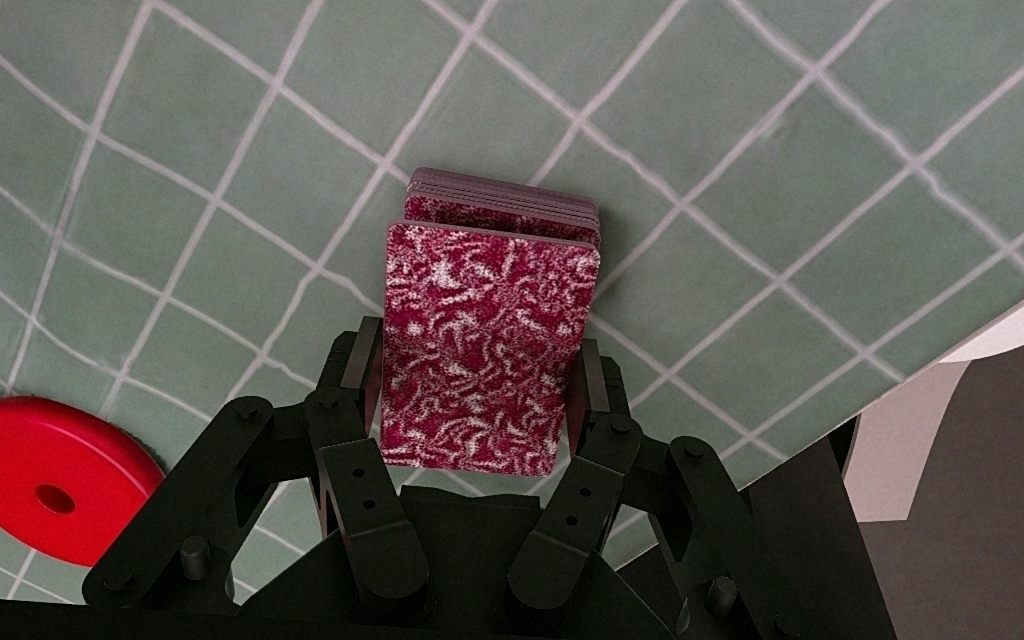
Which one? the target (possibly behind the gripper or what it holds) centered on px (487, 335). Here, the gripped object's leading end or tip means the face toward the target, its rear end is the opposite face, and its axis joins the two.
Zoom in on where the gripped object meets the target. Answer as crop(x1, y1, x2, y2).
crop(200, 30, 680, 510)
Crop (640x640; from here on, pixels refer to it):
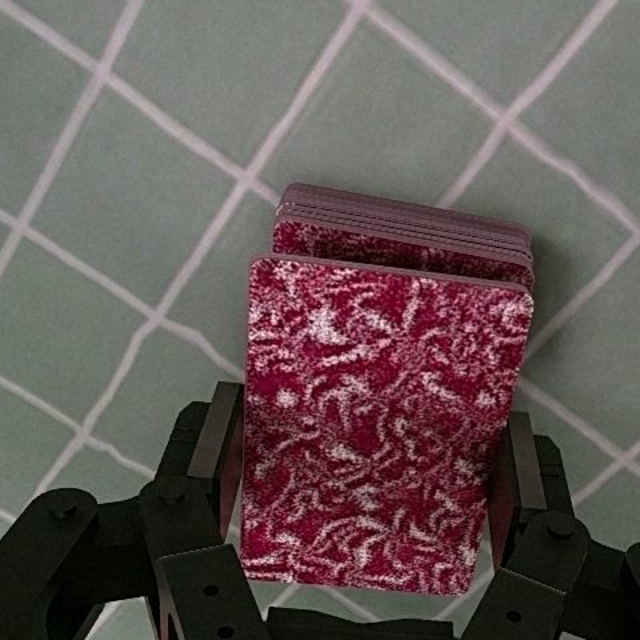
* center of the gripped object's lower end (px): (371, 438)
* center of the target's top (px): (382, 406)
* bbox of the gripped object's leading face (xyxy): [241, 253, 516, 583]
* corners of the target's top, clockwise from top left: (271, 214), (539, 262), (474, 564), (259, 520)
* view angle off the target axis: 35°
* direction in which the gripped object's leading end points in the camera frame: [0.00, -0.54, 0.84]
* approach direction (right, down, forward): [0.15, -0.53, 0.84]
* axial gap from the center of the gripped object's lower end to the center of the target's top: 13.4 mm
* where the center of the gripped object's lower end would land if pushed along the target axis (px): (382, 406)
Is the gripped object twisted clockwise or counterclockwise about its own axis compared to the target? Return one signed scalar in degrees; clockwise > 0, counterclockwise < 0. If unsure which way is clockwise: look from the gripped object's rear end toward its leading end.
0
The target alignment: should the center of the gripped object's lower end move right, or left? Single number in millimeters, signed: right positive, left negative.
+0.1
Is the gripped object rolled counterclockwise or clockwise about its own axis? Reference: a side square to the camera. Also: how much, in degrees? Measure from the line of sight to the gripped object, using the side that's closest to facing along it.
clockwise, 2°
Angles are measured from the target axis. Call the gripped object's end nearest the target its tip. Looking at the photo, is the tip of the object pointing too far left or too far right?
It's pointing too far left.
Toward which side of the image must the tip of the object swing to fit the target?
Right
